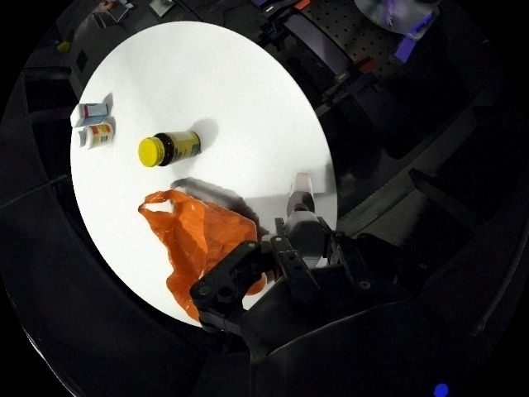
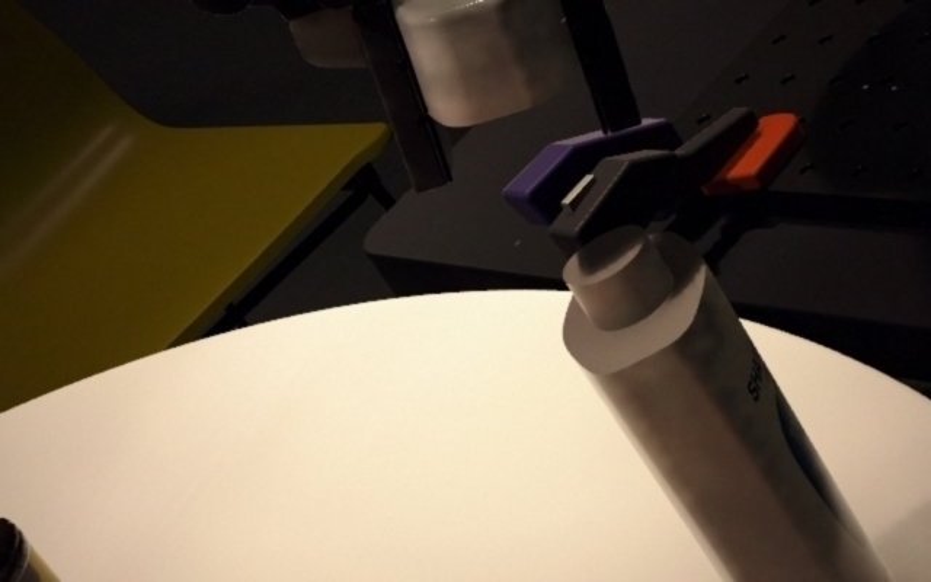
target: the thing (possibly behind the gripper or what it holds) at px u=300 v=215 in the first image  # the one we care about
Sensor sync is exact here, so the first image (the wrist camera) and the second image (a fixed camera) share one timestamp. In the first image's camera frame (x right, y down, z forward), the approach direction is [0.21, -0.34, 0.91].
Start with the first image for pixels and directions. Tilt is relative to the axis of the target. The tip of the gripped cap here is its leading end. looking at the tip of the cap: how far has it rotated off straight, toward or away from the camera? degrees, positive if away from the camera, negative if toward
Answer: +4°
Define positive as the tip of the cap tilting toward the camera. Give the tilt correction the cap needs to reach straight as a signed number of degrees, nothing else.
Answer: 4
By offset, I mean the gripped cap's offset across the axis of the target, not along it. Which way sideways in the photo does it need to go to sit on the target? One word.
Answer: left
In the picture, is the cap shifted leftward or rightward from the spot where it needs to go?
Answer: It's shifted rightward.
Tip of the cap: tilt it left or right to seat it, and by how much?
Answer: Right by 13°
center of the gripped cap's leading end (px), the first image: [300, 235]
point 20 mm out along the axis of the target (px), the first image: [299, 224]
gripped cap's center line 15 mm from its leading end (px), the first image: [304, 244]
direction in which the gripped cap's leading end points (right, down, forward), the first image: [-0.01, -0.29, 0.96]
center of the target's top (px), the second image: [603, 254]
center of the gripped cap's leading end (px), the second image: [501, 74]
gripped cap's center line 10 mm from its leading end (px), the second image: [485, 24]
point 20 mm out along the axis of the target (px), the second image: [551, 173]
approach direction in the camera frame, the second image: [0.52, 0.75, 0.41]
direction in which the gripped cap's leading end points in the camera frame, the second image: [0.31, 0.86, 0.40]
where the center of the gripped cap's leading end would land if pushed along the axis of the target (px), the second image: [613, 247]
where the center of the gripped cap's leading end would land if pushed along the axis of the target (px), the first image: [302, 214]
